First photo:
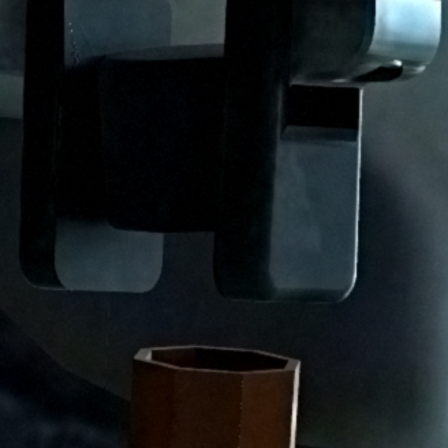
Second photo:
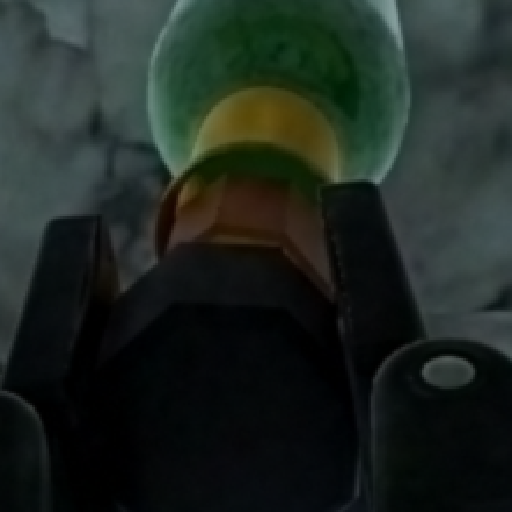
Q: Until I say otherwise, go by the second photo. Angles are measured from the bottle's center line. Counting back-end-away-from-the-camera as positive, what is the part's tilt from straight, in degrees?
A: -6 degrees

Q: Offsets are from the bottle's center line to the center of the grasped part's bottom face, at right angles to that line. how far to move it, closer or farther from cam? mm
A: farther, 3.1 mm

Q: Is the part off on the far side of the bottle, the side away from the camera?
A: No

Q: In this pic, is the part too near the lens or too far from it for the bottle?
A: Too near

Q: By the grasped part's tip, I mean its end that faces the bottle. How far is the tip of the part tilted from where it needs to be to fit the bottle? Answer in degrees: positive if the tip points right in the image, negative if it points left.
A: -4°

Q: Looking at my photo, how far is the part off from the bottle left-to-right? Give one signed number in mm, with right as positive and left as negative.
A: -1.0 mm

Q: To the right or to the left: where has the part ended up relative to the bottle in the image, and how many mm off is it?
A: To the left, 1.0 mm
